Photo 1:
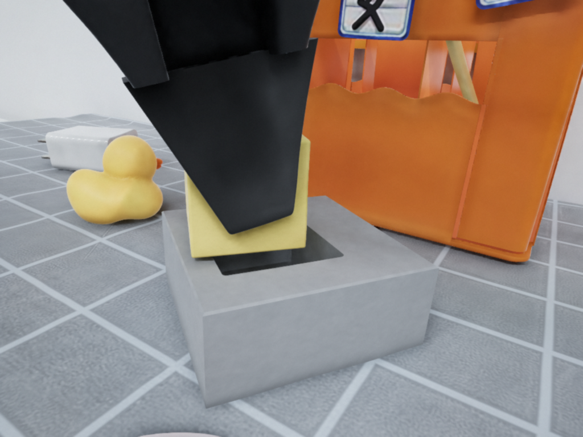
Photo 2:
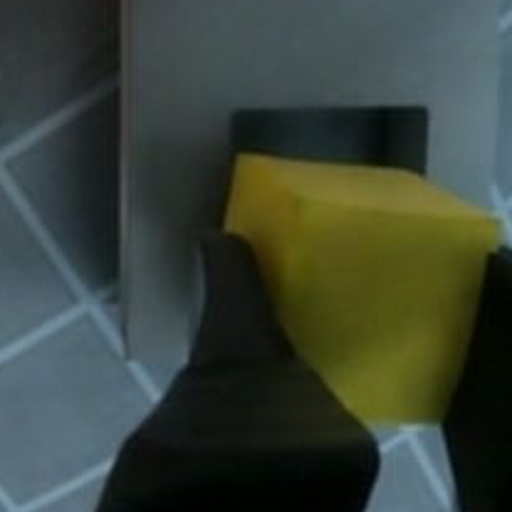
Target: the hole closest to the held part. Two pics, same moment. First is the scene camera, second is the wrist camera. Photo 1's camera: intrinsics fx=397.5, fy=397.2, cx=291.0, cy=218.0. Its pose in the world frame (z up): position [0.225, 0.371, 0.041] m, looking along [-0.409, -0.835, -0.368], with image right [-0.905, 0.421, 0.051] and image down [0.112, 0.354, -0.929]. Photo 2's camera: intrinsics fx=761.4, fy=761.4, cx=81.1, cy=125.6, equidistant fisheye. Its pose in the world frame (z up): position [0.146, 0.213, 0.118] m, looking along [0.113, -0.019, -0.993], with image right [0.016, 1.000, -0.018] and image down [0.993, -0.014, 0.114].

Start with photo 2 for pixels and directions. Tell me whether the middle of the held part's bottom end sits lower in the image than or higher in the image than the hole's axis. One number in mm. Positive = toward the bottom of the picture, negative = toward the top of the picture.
+7
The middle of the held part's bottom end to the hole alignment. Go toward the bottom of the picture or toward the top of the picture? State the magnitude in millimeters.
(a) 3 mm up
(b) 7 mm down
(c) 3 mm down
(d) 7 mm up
d
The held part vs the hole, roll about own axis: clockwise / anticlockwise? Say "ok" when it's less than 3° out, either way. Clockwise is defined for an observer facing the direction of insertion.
Clockwise
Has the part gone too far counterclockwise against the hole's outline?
No
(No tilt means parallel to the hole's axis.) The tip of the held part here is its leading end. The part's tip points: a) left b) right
a
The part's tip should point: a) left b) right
b
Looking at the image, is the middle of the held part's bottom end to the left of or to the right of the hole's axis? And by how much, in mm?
5 mm left
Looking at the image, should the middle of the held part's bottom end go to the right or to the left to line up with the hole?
Right
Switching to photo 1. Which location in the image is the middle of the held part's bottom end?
(241, 230)
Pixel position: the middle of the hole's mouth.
(265, 239)
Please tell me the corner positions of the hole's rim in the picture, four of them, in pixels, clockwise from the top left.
(194, 225), (294, 213), (345, 256), (223, 276)
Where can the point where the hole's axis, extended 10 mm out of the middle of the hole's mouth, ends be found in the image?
(266, 212)
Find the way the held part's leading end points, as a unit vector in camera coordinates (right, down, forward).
[-0.04, 0.91, 0.40]
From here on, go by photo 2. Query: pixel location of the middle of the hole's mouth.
(329, 212)
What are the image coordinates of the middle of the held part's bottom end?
(307, 252)
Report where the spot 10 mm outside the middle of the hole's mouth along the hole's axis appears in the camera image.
(345, 224)
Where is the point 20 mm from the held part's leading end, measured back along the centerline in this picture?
(343, 288)
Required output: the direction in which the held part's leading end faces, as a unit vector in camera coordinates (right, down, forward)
[-0.01, -0.14, 0.99]
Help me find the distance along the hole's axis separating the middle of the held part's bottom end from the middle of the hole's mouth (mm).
3
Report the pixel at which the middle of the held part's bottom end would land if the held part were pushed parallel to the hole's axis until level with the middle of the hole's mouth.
(303, 248)
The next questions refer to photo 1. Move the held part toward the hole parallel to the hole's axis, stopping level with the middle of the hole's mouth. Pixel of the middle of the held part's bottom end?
(241, 236)
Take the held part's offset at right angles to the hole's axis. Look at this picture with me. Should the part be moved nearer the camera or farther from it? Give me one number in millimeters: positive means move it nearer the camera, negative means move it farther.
+2 mm
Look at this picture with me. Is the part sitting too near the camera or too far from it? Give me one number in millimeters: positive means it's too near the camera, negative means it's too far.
-2 mm
